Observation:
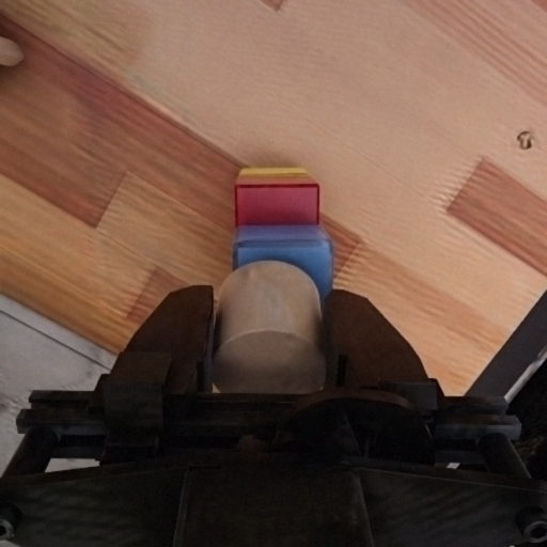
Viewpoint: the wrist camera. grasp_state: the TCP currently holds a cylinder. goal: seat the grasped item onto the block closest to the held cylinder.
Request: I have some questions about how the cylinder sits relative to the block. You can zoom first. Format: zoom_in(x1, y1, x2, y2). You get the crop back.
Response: zoom_in(130, 190, 350, 410)
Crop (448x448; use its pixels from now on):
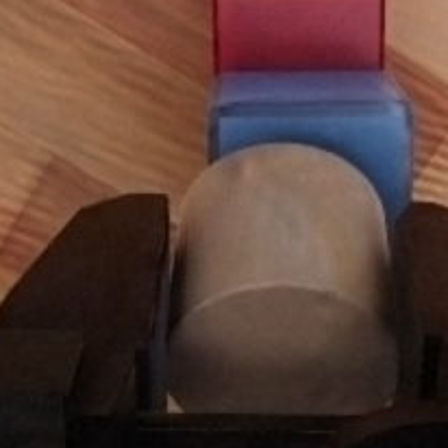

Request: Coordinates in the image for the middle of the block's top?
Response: (311, 201)

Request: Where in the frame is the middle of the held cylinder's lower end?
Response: (281, 224)

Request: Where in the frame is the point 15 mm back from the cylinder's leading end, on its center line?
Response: (281, 296)

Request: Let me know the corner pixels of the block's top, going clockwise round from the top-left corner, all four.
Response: (206, 105), (415, 103), (411, 292), (211, 295)

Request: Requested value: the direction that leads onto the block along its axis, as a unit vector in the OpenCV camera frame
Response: [-0.03, -0.26, 0.97]

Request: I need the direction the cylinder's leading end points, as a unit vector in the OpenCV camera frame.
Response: [-0.01, -0.59, 0.81]

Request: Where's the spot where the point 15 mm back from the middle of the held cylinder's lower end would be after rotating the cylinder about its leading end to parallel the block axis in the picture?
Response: (284, 259)

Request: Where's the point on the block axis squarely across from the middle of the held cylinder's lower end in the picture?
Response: (313, 213)

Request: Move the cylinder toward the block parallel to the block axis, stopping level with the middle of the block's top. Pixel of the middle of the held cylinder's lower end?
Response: (280, 212)

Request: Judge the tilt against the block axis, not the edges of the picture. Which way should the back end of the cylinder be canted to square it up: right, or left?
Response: It should be canted right.

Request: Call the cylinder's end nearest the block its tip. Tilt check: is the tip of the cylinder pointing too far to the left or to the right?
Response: right

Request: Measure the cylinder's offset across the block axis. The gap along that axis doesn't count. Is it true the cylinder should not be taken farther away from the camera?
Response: Yes

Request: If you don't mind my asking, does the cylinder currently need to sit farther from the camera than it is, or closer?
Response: closer

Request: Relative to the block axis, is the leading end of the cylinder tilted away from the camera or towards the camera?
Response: Towards

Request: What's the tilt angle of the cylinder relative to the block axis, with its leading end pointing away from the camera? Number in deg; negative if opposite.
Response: -21
